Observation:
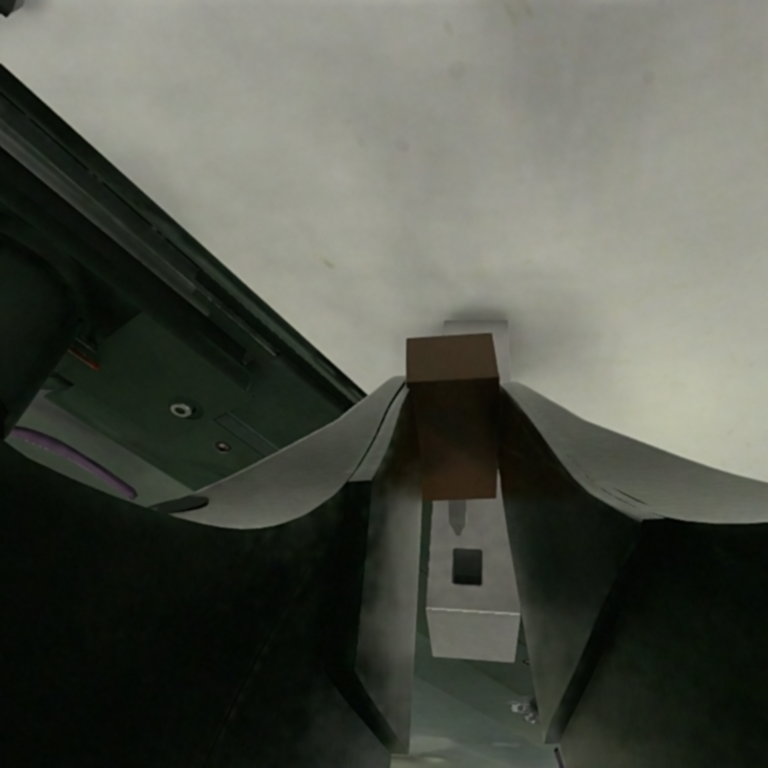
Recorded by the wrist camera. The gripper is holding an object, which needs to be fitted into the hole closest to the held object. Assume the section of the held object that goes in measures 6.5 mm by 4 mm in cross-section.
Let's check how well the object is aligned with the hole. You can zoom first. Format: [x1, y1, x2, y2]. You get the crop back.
[290, 410, 560, 680]
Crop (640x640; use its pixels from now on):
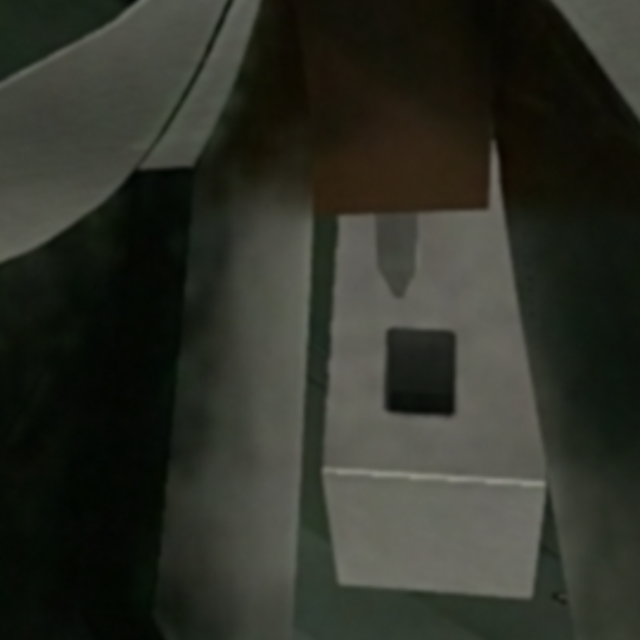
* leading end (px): (398, 283)
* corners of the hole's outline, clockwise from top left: (385, 326), (456, 330), (456, 416), (382, 412)
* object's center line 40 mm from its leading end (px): (386, 5)
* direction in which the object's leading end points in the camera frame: [0.11, 0.75, 0.66]
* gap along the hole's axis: 31.3 mm
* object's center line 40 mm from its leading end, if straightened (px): (387, 39)
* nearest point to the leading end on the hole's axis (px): (416, 234)
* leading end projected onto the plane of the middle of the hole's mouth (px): (404, 416)
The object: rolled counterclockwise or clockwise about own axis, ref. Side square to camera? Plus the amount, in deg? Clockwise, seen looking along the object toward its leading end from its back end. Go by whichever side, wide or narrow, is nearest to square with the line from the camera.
counterclockwise, 1 degree
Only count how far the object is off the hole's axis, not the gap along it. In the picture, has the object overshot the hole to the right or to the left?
It has overshot to the left.
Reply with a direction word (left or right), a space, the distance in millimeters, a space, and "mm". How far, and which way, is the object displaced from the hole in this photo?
left 2.0 mm
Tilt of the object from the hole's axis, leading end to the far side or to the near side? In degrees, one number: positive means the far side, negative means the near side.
-5
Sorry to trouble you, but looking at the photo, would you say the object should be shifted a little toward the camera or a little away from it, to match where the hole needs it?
away
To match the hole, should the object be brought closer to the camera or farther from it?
Farther
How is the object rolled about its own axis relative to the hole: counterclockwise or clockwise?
counterclockwise
